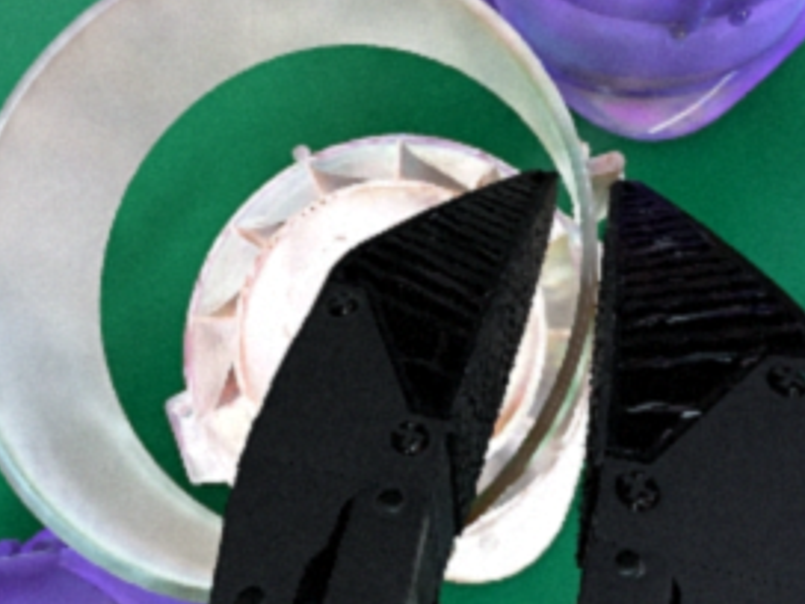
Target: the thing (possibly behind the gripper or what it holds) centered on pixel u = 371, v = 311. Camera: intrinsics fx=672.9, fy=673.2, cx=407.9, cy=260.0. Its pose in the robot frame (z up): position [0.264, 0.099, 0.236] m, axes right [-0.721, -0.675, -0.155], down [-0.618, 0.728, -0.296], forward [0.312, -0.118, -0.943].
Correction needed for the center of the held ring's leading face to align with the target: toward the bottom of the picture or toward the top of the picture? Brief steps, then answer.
Bottom at [328, 281], target at [371, 311]
Gap along the axis ≈ 21.8 mm
Pushed straight on, it lands at [349, 302]
Its miss has a component of 10.4 px toward the top of the picture
Scale that way ≈ 3.58 px/mm
Offset = 10.4 / 3.58 = 2.9 mm
=> down
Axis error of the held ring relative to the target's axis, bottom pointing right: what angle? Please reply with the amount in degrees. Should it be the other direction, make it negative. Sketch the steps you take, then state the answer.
Bottom at [328, 281]
30 mm back along its center line: [284, 261]
If it were straight, that would be at [288, 241]
The difference has a component of 3.2 px left
At about 4.79 px/mm, that's 3.2 / 4.79 = 0.7 mm
Its upper end leans asin(0.7 / 30) = 1° that way, so its bottom points right
=> +1
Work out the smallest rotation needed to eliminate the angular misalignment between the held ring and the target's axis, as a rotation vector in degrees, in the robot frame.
[7, 4, 0]
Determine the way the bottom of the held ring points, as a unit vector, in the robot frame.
[0.08, -0.12, -0.99]
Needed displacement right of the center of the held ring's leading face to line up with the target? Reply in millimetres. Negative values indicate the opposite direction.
+6.1
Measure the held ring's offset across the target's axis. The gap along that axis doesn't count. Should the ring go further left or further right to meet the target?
right
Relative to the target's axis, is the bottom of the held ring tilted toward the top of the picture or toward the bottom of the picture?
up
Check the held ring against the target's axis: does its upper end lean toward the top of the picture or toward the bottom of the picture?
down
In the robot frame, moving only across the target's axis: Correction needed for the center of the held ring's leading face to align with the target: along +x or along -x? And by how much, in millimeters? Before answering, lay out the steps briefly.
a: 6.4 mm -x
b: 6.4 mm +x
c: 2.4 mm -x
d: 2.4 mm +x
Move right ≈ 6.1 mm, along [-0.73, -0.68, 0.00]
Move toward the bottom of the picture ≈ 2.9 mm, along [-0.68, 0.73, 0.00]
x: 6.1 × -0.73 + 2.9 × -0.68 = -6.4 mm
=> a
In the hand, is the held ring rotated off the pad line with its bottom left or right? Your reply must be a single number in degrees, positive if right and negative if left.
-5
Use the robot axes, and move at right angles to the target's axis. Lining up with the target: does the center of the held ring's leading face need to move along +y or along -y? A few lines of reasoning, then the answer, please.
Move right ≈ 6.1 mm, along [-0.73, -0.68, 0.00]
Move toward the bottom of the picture ≈ 2.9 mm, along [-0.68, 0.73, 0.00]
y: 6.1 × -0.68 + 2.9 × 0.73 = -2.0 mm
=> -y
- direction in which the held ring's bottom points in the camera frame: [0.18, 0.16, 0.97]
